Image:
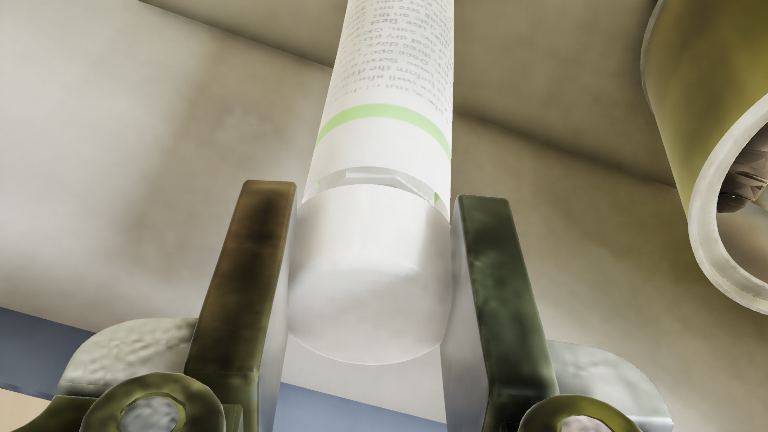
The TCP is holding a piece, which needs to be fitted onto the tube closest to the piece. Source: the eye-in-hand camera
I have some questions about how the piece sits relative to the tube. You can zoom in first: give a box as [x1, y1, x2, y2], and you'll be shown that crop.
[220, 100, 520, 400]
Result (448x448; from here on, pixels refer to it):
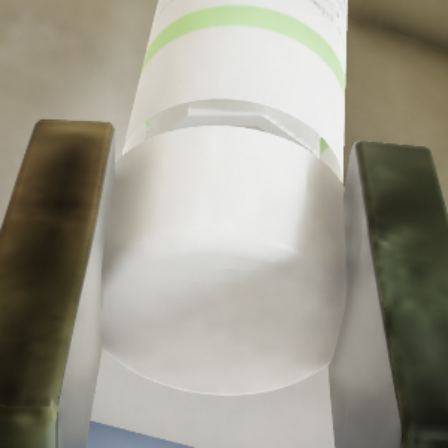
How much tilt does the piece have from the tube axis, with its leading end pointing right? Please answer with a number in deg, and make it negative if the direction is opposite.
-2
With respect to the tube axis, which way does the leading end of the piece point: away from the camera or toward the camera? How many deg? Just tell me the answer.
0°
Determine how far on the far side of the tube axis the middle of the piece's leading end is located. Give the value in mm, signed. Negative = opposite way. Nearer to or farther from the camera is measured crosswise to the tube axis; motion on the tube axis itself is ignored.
-4.4
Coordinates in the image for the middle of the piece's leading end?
[225, 214]
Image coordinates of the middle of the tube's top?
[231, 180]
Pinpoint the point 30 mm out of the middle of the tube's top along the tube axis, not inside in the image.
[204, 420]
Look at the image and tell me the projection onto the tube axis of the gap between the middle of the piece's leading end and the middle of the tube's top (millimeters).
9.2 mm
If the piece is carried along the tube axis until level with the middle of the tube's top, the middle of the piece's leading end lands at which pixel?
[232, 150]
